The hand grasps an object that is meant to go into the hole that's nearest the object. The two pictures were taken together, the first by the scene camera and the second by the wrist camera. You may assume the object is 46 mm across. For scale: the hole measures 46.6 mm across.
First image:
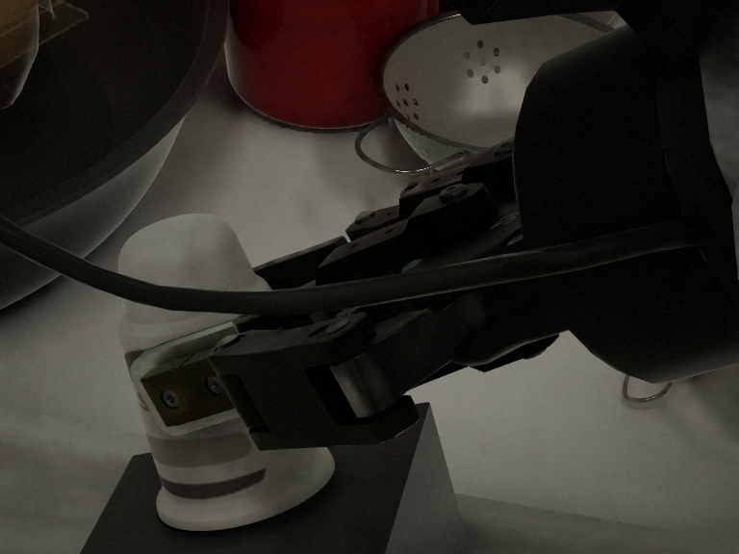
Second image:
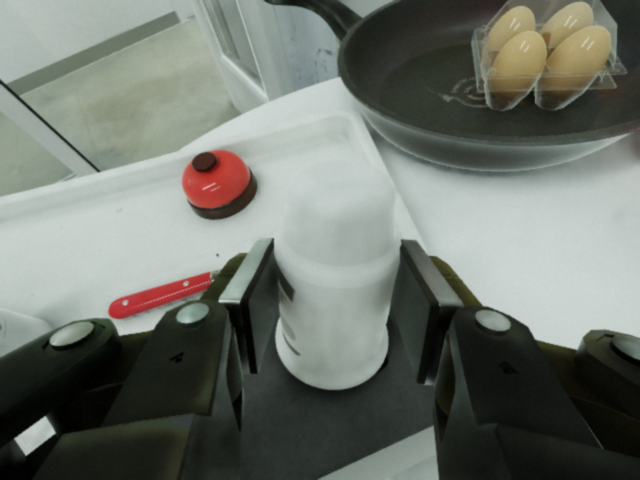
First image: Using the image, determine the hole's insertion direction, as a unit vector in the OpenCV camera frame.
[0.25, 0.91, 0.32]
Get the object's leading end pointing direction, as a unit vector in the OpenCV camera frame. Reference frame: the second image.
[-0.01, 0.80, 0.60]
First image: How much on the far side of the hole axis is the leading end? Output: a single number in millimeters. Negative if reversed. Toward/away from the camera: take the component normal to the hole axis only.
-5.7
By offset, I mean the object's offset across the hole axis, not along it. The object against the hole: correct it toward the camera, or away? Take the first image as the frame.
away
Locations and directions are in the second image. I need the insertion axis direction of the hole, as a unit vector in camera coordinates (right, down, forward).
[-0.01, 0.80, 0.60]
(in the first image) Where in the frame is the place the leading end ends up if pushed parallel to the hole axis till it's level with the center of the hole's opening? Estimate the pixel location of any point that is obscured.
(248, 496)
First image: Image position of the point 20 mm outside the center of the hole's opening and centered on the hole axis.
(223, 418)
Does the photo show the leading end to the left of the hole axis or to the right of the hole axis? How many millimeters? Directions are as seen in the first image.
Right, 0.5 mm
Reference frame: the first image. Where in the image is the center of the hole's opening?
(244, 488)
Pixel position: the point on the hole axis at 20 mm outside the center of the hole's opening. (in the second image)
(343, 297)
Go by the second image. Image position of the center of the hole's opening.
(340, 328)
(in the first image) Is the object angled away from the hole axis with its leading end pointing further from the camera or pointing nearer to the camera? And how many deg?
Further, 0.2°
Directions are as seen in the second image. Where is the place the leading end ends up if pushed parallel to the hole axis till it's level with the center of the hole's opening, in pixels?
(331, 336)
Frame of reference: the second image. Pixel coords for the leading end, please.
(331, 332)
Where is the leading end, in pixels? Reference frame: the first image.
(246, 487)
